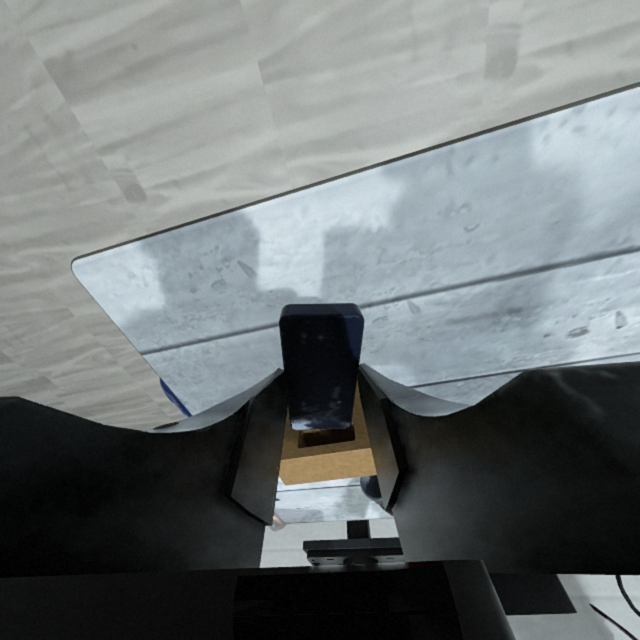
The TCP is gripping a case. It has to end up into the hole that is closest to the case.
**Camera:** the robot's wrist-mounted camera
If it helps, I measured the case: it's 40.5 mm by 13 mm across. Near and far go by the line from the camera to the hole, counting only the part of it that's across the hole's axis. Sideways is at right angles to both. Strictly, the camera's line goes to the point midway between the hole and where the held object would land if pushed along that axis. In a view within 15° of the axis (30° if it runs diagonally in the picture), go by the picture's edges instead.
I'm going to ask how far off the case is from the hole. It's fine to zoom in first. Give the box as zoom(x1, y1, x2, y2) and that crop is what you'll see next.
zoom(180, 290, 400, 510)
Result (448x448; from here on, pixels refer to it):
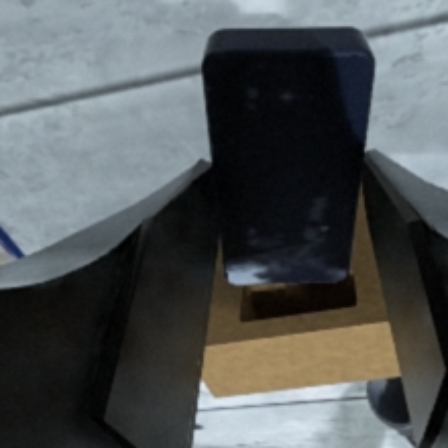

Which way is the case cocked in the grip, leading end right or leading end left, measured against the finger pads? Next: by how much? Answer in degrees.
left, 5°

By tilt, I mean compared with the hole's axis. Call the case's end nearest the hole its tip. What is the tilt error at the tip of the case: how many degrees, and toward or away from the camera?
6° away from the camera

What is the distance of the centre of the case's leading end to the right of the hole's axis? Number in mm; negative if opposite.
0

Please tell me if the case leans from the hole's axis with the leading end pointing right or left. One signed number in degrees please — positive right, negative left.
-14

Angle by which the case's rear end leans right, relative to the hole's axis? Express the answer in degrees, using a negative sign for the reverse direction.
14

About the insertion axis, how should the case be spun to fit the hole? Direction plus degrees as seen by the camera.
CW 3°

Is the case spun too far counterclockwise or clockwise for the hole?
Counterclockwise

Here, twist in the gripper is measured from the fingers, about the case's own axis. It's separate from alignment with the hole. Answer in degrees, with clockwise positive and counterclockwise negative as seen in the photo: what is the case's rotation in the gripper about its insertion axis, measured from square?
-2°

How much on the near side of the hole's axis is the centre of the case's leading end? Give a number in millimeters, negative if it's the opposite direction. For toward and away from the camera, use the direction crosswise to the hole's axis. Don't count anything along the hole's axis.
0

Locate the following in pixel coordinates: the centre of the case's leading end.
(286, 267)

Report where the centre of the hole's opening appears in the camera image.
(296, 295)

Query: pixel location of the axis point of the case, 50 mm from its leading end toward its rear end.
(287, 154)

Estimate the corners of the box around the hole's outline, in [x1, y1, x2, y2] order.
[238, 268, 357, 323]

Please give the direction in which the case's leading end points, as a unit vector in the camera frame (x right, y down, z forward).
[0.00, 0.86, 0.51]

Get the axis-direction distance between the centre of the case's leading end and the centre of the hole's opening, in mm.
15 mm

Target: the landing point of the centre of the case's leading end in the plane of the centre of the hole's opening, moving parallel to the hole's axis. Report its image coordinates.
(297, 294)

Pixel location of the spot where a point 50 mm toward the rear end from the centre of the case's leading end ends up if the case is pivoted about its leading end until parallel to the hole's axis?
(239, 157)
